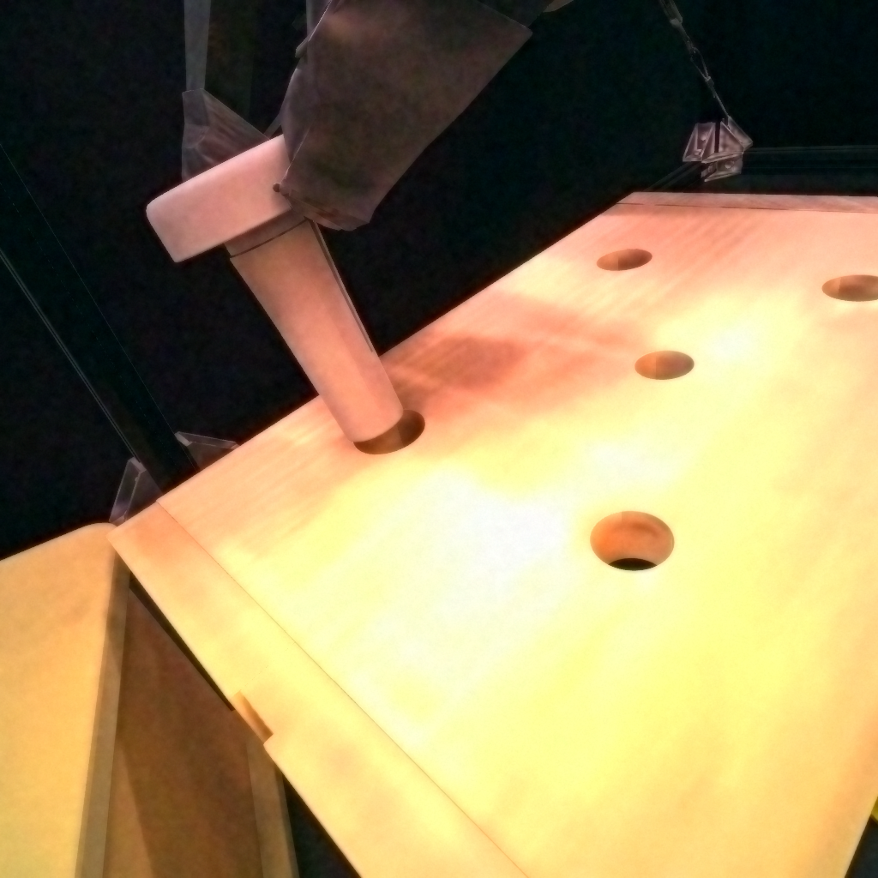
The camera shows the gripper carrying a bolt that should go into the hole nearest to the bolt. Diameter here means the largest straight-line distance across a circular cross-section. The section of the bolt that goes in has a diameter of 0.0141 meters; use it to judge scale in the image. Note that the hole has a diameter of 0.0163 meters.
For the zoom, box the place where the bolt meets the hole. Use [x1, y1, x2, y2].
[200, 140, 580, 520]
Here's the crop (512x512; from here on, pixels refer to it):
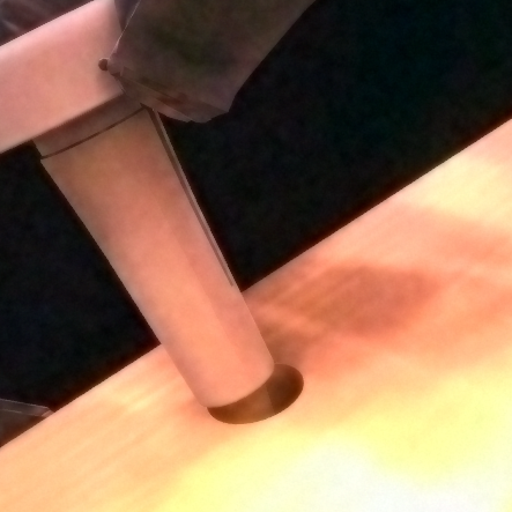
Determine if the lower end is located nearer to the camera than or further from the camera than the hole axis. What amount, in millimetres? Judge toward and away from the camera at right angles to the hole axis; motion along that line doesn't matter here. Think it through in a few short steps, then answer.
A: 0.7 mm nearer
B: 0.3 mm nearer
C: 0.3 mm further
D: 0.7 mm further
Lower end at (236, 382), hole at (255, 392)
Gap along the axis ≈ 3.3 mm
Pushed straight in, it lands at (242, 398)
Its miss has a component of 2.4 px nearer to the camera
Scale that way ≈ 3.36 px/mm
Offset = 2.4 / 3.36 = 0.7 mm
Answer: A
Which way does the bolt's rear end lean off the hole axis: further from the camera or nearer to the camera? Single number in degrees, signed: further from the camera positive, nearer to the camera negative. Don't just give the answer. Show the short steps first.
If it were straight, the bolt would be seen about 58° from end-on
It's seen about 66° from end-on
Its rear end leans 66 - 58 = 8° further from the camera, so its lower end points nearer to the camera
Answer: 8
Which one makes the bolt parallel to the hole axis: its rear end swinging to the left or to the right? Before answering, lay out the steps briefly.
Lower end at (236, 382)
50 mm back along its center line: (66, 76)
If it were straight, that would be at (122, 60)
The difference has a component of 60.5 px to the left
At about 7.9 px/mm, that's 60.5 / 7.9 = 7.7 mm
Its rear end leans asin(7.7 / 50) = 9° that way, so its lower end points to the right
Answer: Right
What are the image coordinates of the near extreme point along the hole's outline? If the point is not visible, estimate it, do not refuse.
(264, 419)
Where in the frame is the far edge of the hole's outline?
(246, 367)
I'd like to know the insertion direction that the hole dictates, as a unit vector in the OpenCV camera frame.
[0.22, 0.78, 0.58]
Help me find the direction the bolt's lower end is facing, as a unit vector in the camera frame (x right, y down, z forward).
[0.40, 0.79, 0.47]
